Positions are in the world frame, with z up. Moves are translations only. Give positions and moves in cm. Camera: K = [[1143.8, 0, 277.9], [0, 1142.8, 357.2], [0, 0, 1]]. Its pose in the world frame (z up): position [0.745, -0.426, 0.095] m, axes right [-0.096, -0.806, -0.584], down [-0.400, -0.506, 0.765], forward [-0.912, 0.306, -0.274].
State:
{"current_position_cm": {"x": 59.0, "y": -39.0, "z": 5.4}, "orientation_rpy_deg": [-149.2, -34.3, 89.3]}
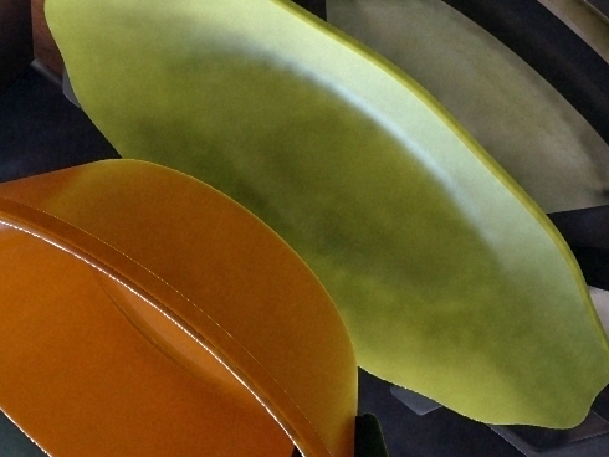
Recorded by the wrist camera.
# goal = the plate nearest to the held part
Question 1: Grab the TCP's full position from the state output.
{"x": 59.0, "y": -39.0, "z": 5.4}
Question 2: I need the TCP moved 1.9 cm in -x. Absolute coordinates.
{"x": 57.1, "y": -39.0, "z": 5.4}
